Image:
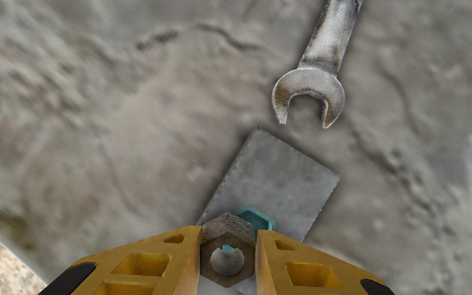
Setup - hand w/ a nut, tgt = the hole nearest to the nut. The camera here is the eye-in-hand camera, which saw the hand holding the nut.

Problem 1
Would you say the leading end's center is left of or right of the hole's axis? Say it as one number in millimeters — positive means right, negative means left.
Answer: -7.2

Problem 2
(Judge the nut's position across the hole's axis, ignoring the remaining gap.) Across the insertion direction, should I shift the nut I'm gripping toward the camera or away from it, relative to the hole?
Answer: I should shift it away from the camera.

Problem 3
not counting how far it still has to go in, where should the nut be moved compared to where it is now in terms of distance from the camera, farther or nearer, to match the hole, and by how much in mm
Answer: farther, 3.0 mm

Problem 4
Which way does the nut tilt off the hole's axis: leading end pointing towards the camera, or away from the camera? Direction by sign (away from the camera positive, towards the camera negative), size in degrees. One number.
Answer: -8.5

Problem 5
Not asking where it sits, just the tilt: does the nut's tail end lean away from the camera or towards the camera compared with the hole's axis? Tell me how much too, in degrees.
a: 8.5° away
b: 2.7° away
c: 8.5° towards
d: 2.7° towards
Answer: a
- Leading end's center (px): x=227, y=237
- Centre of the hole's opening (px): x=247, y=237
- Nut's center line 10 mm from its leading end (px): x=227, y=253
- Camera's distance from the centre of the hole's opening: 11.5 cm
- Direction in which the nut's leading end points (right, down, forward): [-0.03, -0.20, 0.98]
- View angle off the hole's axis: 20.4°
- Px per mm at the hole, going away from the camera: 2.6
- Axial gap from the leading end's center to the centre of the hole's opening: 7.0 mm
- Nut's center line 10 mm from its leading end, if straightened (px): x=227, y=249
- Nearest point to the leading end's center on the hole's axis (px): x=248, y=244
